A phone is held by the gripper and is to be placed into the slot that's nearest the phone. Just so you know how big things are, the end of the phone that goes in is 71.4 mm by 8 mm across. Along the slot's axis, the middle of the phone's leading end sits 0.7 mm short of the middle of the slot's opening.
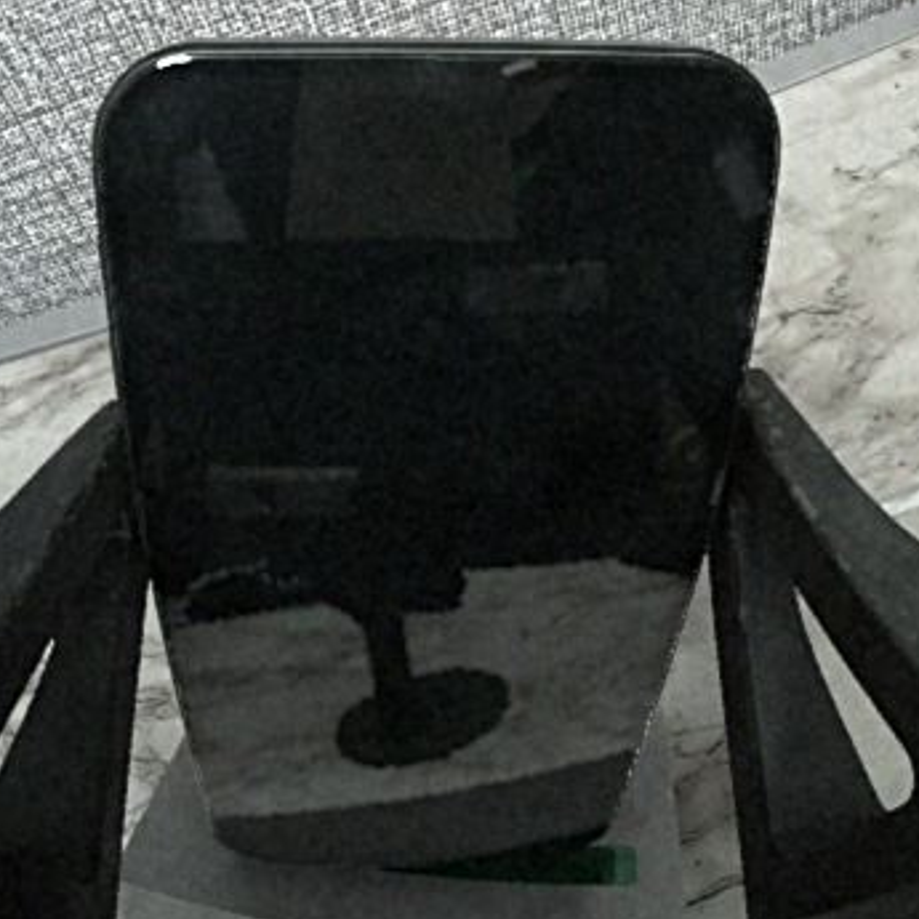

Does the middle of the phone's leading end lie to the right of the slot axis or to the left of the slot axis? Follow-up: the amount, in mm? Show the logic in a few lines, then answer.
Leading end at (412, 853), slot at (422, 855)
Gap along the axis ≈ 0.7 mm
Pushed straight in, it lands at (412, 855)
Its miss has a component of 10.0 px left
Scale that way ≈ 5.37 px/mm
Offset = 10.0 / 5.37 = 1.9 mm
Answer: left, 1.9 mm
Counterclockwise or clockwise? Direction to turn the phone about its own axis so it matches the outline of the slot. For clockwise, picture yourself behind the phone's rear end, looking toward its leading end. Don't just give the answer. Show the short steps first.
Across its leading end, its midline runs from (253, 848) to (569, 842)
Matched to the slot, that would run from (258, 827) to (571, 863)
So it's rolled about 10° counterclockwise
Answer: clockwise
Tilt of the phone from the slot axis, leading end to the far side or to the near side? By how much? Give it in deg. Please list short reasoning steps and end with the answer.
If it were straight, the phone would be seen about 31° from end-on
It's seen about 28° from end-on
Its rear end leans 31 - 28 = 3° to the near side, so its leading end points to the far side
Answer: far side, 3°
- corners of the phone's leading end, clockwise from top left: (255, 833), (566, 826), (573, 858), (251, 864)
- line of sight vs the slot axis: 31°
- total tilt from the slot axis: 4°
